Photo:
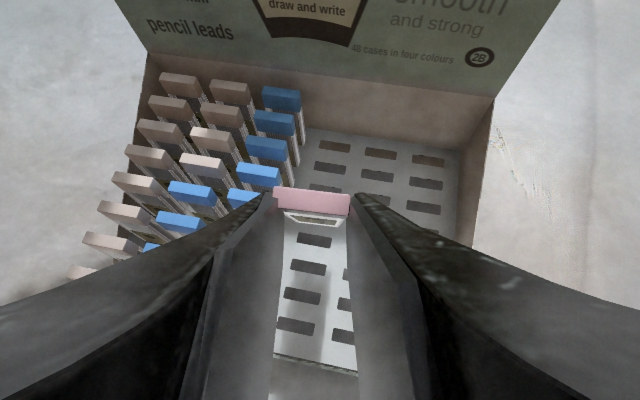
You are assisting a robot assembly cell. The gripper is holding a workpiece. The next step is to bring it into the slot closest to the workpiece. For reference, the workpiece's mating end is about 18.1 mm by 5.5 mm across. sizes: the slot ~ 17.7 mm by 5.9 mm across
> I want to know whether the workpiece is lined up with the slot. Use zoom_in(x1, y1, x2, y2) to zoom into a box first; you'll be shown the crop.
zoom_in(210, 90, 390, 270)
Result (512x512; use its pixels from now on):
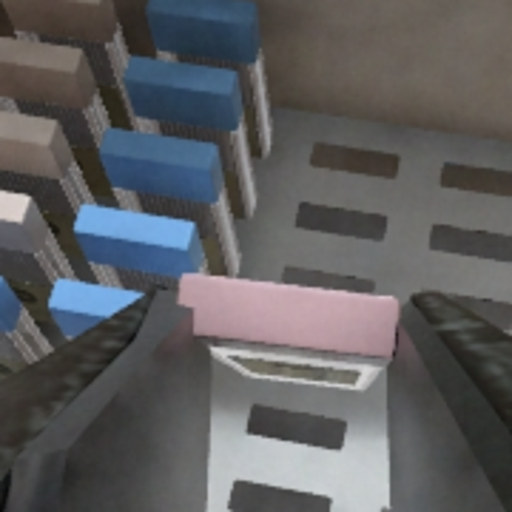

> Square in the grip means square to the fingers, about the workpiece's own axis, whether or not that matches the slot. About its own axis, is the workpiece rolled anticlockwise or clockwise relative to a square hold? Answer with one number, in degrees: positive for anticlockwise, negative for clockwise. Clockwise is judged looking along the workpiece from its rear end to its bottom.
-7

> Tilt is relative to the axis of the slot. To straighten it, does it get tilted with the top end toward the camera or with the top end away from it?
Top away

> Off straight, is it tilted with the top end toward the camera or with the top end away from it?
Top toward

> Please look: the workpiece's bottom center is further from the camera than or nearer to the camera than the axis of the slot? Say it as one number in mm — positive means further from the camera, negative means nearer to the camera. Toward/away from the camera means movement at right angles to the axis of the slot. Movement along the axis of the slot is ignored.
-1

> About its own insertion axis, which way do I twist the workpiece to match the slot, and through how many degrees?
Clockwise, through 4 degrees.

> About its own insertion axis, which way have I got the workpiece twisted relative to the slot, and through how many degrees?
Counterclockwise, through 4 degrees.

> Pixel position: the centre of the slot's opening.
[296, 427]

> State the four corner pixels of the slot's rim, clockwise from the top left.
[251, 402], [348, 420], [342, 452], [244, 433]

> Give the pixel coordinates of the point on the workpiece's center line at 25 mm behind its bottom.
[303, 355]

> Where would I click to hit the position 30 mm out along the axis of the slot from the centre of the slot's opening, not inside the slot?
[286, 368]

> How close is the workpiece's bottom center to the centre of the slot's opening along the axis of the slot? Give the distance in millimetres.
31 mm

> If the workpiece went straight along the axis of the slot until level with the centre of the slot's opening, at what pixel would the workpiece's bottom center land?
[315, 428]
